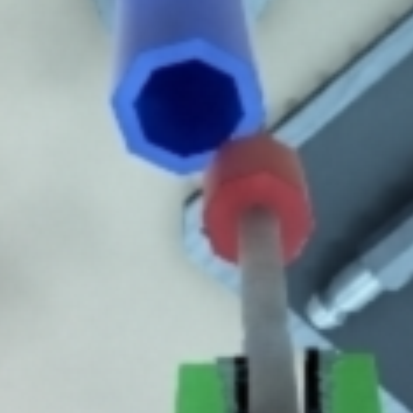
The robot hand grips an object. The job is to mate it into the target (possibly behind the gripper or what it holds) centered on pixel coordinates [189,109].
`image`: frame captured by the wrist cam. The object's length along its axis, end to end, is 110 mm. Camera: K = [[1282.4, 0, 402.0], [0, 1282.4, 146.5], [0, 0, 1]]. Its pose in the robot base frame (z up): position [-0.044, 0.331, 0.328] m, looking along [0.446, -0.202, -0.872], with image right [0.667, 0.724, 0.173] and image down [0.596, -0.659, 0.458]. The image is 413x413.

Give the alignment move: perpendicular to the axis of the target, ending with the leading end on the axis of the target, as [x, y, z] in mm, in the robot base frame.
[-7.9, -8.0, 0.0]
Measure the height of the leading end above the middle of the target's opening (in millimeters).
31.9 mm
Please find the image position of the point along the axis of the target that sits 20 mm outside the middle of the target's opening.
(192, 153)
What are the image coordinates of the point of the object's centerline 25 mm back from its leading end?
(258, 232)
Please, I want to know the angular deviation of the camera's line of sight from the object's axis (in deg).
21°
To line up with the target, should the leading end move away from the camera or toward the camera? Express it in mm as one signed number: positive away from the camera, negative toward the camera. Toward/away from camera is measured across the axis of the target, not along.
-0.7
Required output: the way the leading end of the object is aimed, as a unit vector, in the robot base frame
[0.13, -0.07, -0.99]
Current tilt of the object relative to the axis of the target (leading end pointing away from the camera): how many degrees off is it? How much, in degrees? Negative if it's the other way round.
8
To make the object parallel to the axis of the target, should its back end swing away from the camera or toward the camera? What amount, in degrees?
away, 8°
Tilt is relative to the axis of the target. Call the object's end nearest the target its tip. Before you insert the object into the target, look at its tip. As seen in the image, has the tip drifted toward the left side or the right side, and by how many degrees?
The right side, 2 degrees
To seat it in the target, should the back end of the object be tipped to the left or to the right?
right
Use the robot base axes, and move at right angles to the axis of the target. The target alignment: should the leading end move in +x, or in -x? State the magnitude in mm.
-x, 7.9 mm
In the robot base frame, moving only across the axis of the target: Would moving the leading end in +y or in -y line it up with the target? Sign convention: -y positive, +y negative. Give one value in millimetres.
8.0
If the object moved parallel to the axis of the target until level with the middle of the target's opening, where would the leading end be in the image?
(243, 106)
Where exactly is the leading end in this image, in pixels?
(254, 179)
